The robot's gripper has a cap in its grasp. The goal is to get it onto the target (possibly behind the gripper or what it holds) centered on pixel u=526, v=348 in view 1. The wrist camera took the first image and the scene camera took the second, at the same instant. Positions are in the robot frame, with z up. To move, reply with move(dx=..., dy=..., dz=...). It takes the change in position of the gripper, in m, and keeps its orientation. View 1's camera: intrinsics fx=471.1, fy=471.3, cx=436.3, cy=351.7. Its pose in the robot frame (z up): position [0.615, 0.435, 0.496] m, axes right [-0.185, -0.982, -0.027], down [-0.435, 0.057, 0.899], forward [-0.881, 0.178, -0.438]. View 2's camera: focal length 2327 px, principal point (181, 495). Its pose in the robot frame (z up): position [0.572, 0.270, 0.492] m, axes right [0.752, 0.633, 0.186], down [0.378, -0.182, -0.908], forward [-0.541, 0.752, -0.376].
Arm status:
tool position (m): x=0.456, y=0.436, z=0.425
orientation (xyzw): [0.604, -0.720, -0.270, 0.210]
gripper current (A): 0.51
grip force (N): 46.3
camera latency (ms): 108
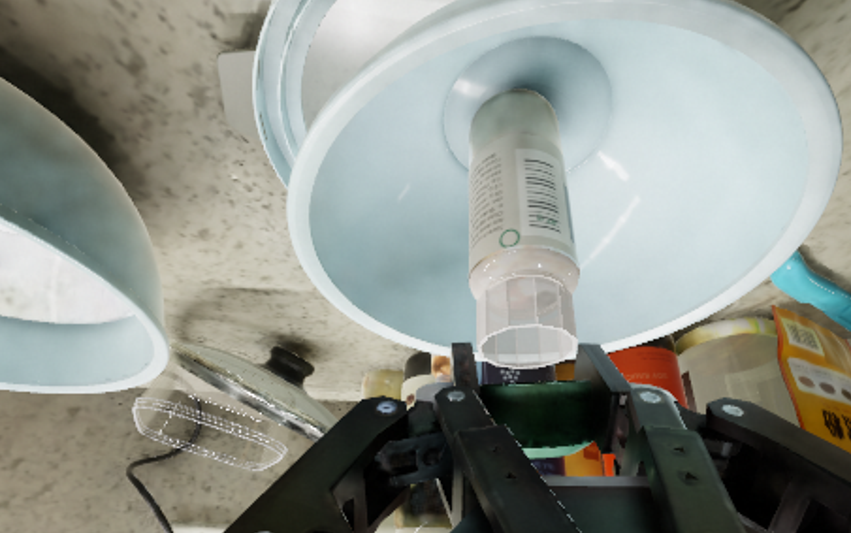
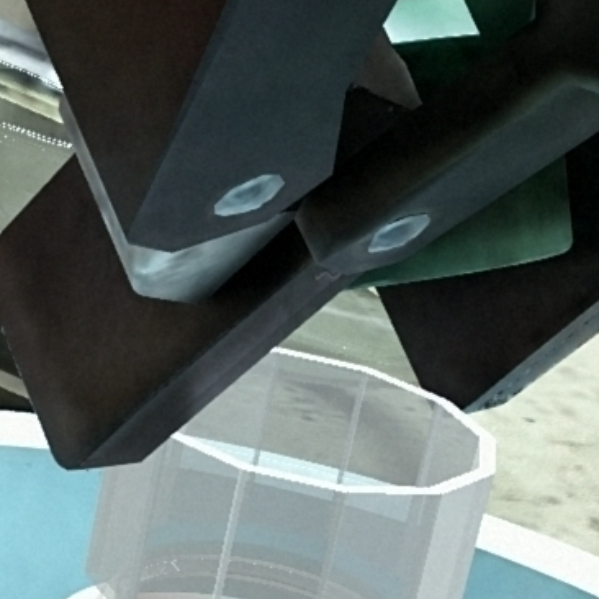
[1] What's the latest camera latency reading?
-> 108 ms

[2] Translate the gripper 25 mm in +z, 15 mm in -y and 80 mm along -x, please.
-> move(dx=-0.080, dy=-0.015, dz=0.025)
